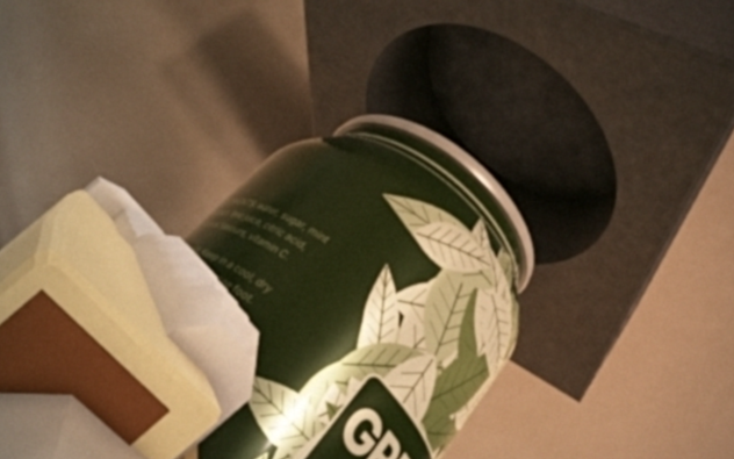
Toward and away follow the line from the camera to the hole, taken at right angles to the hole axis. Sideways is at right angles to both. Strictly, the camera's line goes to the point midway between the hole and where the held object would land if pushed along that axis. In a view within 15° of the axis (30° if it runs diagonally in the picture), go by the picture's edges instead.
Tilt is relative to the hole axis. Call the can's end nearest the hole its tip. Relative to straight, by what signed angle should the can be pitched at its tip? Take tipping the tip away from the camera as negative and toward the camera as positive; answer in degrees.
-5°
